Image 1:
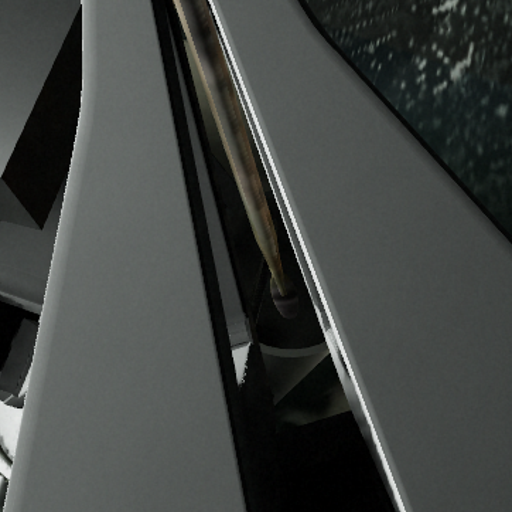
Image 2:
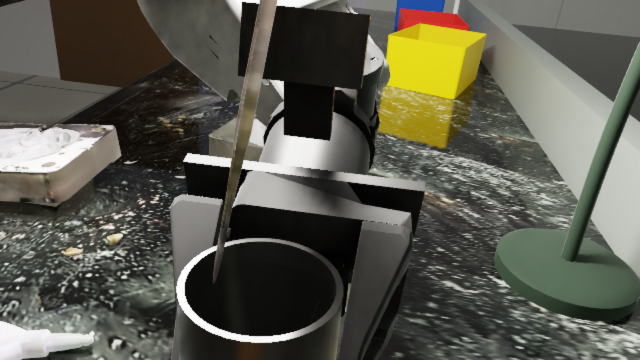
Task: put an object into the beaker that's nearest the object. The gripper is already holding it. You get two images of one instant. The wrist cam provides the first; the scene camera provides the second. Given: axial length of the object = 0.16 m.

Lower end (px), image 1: [292, 319]
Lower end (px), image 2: [213, 284]
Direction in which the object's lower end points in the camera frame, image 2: [-0.20, 0.97, 0.13]
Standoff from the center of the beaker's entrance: 0.5 mm
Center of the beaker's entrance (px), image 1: [288, 269]
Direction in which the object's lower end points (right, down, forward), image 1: [0.13, 0.53, 0.84]
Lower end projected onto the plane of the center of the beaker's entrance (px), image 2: [213, 285]
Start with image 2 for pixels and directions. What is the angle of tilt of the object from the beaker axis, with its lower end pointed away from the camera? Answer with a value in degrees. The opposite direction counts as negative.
-17
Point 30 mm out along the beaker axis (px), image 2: [265, 187]
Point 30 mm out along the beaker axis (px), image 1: [310, 232]
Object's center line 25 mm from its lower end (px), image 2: [229, 196]
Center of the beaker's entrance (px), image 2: [261, 282]
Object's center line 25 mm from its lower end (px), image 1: [278, 276]
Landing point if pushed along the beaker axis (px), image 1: [291, 319]
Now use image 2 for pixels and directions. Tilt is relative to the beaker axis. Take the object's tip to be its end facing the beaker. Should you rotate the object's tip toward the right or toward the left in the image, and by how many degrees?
Toward the right, 10°
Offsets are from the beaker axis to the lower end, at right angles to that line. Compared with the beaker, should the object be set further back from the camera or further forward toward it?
Further back
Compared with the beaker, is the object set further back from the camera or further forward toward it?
Further forward
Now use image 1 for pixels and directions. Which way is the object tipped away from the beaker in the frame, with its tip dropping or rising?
dropping
